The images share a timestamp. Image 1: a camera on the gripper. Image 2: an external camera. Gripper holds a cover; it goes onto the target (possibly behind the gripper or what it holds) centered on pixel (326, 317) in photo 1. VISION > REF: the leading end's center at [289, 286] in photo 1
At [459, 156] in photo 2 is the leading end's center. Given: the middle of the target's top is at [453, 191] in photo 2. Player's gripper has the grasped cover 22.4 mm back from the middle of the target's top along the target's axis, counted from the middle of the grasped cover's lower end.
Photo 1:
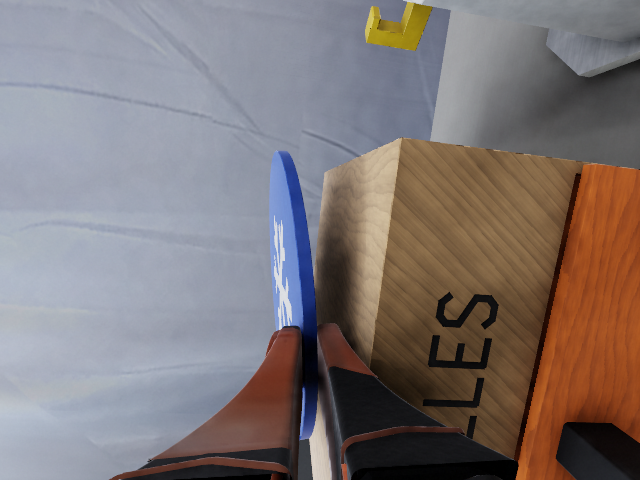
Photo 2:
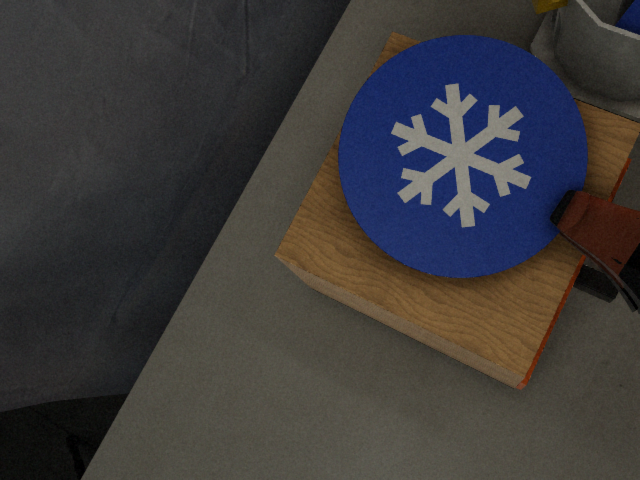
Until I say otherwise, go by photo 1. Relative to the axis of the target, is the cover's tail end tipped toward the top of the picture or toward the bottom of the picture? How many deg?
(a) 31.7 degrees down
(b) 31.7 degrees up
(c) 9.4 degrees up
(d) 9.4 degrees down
d

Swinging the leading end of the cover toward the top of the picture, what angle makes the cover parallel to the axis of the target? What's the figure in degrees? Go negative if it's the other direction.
-9.4

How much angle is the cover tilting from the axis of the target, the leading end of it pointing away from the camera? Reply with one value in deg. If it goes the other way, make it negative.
4.1

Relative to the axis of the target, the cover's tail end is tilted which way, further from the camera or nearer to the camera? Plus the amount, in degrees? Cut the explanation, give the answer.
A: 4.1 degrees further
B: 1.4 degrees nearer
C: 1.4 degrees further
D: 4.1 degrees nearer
D
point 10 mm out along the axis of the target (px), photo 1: [308, 316]
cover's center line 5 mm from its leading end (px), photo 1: [280, 287]
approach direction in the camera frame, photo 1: [0.99, 0.09, 0.12]
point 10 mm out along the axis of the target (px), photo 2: [453, 186]
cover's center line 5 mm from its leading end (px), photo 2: [460, 154]
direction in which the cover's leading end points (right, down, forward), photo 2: [0.14, 0.07, 0.99]
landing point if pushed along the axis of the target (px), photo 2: [460, 168]
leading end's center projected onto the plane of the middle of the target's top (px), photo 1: [328, 289]

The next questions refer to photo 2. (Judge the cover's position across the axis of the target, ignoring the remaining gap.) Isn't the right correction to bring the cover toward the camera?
Yes

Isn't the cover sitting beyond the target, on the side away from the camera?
Yes
